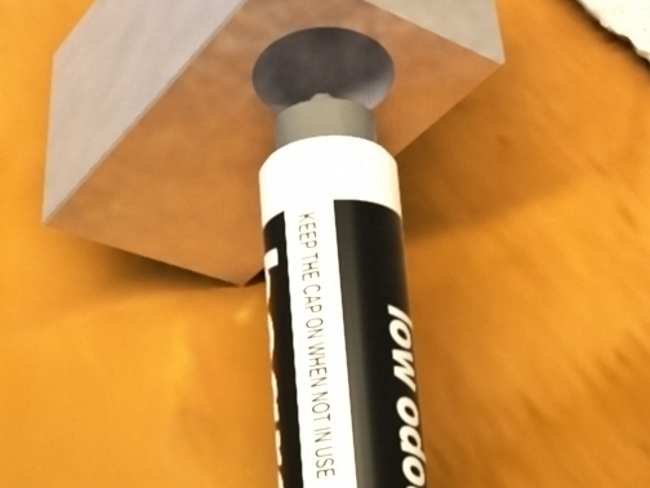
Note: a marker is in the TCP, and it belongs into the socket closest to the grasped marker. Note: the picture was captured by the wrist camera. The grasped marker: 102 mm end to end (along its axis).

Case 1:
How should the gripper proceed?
Swing the marker's back end 11° towards the camera, pivoting on its leading end. Move the marker 3 mm towards the camera. Then slide it straight in.

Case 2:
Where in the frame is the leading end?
[322, 94]

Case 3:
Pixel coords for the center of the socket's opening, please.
[323, 77]

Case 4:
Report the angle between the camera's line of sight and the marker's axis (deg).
61°

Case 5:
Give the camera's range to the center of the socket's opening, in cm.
17.4 cm

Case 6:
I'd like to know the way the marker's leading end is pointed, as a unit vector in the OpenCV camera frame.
[-0.08, -0.92, 0.38]

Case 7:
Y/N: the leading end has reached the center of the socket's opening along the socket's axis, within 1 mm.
Yes

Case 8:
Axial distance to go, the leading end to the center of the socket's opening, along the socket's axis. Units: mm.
0 mm

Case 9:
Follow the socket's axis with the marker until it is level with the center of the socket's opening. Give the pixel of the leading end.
[321, 92]
